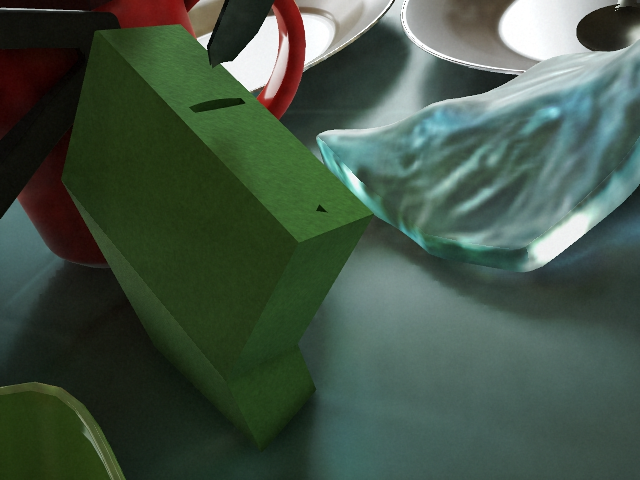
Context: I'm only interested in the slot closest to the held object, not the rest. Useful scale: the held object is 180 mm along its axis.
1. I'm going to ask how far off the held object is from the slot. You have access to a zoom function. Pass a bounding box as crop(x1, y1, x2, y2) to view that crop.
crop(150, 0, 310, 160)
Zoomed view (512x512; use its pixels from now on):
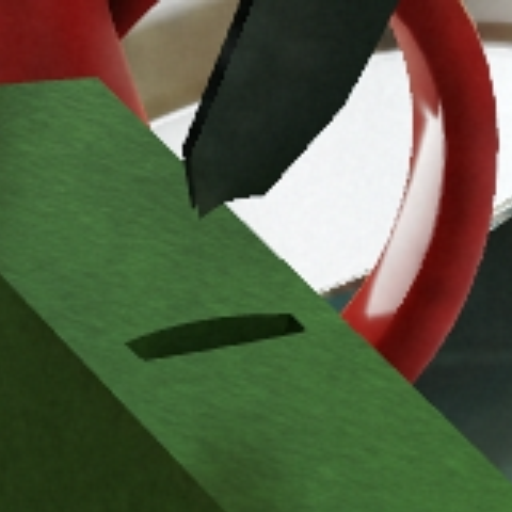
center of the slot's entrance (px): (215, 333)
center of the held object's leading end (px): (226, 200)
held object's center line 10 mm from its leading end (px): (268, 112)
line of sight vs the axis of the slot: 58 deg
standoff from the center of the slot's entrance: 6.3 mm
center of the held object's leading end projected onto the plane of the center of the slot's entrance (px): (200, 271)
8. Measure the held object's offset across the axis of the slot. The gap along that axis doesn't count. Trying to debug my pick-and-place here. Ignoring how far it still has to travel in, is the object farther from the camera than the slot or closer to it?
Farther
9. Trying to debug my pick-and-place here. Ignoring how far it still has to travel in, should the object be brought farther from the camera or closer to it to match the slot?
Closer
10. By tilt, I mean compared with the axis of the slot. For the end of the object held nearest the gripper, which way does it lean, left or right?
right
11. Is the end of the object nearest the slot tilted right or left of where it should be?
left
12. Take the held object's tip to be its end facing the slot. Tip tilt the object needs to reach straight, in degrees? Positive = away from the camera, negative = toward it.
-19°
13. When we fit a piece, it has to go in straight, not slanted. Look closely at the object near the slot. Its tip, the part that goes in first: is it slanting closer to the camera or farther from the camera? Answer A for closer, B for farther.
B
